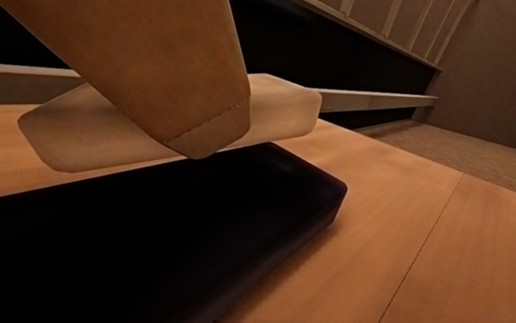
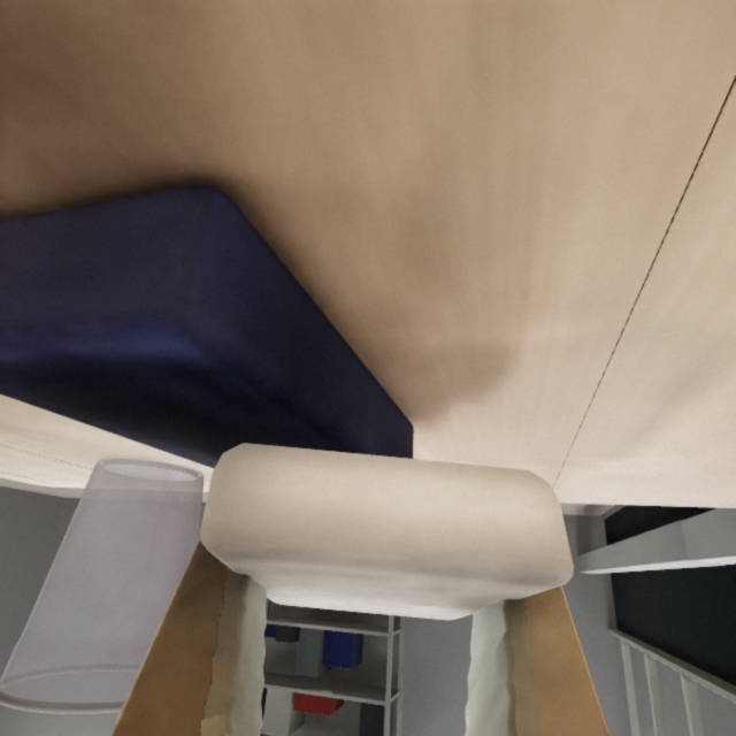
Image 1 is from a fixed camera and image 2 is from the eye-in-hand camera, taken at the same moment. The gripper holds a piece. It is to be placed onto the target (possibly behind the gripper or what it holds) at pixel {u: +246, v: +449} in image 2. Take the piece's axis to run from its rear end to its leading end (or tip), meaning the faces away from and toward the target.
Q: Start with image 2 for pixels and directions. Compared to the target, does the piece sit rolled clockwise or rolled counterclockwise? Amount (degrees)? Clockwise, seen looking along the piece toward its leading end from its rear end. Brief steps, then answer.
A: Across its leading end, its midline runs from (268, 503) to (479, 522)
Matched to the target, that would run from (278, 512) to (482, 512)
So it's rolled about 20° clockwise
Answer: Clockwise, 20 deg

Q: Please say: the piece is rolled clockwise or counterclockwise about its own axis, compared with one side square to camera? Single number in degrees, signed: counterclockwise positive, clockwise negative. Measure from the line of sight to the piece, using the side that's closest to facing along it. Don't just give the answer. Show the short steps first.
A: Across its leading end, its midline runs from (268, 503) to (479, 522)
Square to the camera, that would run from (269, 504) to (480, 521)
So it's rolled about 2° clockwise
Answer: -2

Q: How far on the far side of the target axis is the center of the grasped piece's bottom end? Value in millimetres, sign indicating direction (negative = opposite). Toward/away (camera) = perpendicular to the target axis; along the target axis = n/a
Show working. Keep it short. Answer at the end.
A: Image 2: leading end at (374, 512), target at (246, 449)
Image 1: leading end at (201, 128), target at (202, 193)
Let g be the gap along the axis, d the offset away from image 2's camera, and s the offset to the right in image 2
s ≈ 35.2 mm
In image 2 it looks 12.3 mm out along the axis: 0.98 g + 0.2 d - 0.03 s = 12.3
In image 1 it looks -0.8 mm across the axis (right is positive): 1.0 d - 0.04 s = -0.8
Solving: g = 13.5 mm, d = 0.6 mm
Answer: 0.6

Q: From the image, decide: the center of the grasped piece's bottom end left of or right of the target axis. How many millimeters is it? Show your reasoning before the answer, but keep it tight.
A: Leading end at (374, 512), target at (246, 449)
Gap along the axis ≈ 13.4 mm
Pushed straight on, it lands at (377, 462)
Its miss has a component of 131.1 px right
Scale that way ≈ 3.73 px/mm
Offset = 131.1 / 3.73 = 35.1 mm
Answer: Right, 35.1 mm

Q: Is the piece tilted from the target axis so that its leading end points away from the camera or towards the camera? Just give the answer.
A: Away

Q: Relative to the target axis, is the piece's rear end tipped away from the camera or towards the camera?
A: Towards
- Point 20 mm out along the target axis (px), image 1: (203, 145)
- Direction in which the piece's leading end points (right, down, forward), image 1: [-0.02, 0.85, 0.53]
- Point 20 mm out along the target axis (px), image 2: (233, 528)
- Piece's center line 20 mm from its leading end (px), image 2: (368, 596)
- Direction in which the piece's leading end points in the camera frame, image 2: [0.08, -0.85, 0.52]
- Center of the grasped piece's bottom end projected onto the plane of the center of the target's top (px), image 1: (201, 152)
